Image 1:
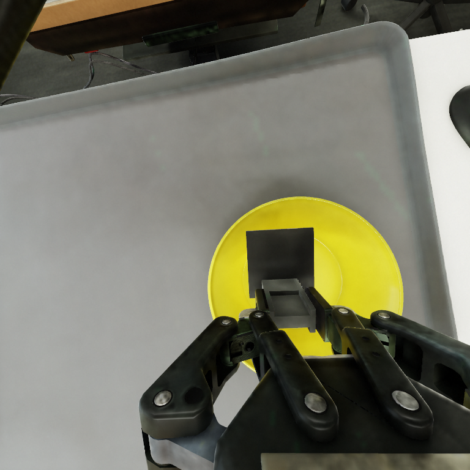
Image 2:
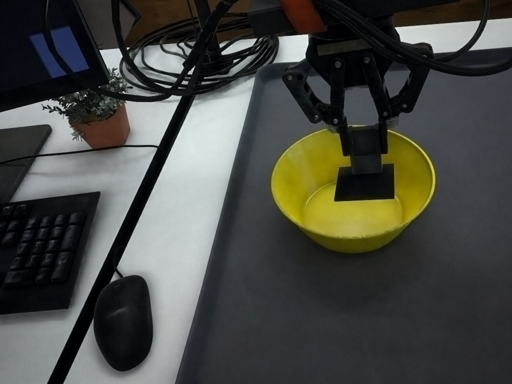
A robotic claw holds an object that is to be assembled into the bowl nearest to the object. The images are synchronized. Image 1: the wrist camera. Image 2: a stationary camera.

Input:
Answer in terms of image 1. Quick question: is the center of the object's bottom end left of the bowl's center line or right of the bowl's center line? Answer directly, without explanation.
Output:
left

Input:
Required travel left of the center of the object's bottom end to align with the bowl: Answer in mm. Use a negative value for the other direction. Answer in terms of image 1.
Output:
-18.6

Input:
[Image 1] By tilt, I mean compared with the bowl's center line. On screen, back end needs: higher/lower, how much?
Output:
Higher, 16°

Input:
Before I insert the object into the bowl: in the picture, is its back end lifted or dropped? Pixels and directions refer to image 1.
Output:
Dropped

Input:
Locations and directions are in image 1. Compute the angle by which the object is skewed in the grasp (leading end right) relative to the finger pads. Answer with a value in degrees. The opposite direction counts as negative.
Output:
1

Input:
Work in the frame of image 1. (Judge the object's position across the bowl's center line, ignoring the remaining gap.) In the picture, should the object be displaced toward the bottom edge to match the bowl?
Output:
Yes

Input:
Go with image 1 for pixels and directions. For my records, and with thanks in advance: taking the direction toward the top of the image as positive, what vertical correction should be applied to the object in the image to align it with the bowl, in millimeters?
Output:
-26.8 mm

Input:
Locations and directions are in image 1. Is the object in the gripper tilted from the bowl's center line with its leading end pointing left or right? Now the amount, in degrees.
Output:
6 deg left

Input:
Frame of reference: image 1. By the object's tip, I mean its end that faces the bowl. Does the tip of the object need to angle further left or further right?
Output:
Further right
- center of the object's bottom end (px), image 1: (279, 262)
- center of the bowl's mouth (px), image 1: (299, 290)
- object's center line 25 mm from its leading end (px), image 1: (285, 273)
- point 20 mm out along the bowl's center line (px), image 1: (303, 295)
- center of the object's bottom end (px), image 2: (365, 185)
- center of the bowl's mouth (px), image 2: (349, 174)
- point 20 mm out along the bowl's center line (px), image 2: (349, 161)
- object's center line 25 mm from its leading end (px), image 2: (363, 163)
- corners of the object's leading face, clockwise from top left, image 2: (340, 173), (394, 169), (394, 199), (334, 201)
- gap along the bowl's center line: 11.8 mm
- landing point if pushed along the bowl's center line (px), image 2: (365, 193)
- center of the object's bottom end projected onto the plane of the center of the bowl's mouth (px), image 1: (278, 261)

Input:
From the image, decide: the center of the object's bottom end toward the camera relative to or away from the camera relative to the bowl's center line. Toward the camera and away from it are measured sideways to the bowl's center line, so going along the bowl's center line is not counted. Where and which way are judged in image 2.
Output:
toward

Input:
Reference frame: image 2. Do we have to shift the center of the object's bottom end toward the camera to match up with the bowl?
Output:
no

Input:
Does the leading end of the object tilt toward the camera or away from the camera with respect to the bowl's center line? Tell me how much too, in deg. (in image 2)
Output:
17 deg toward
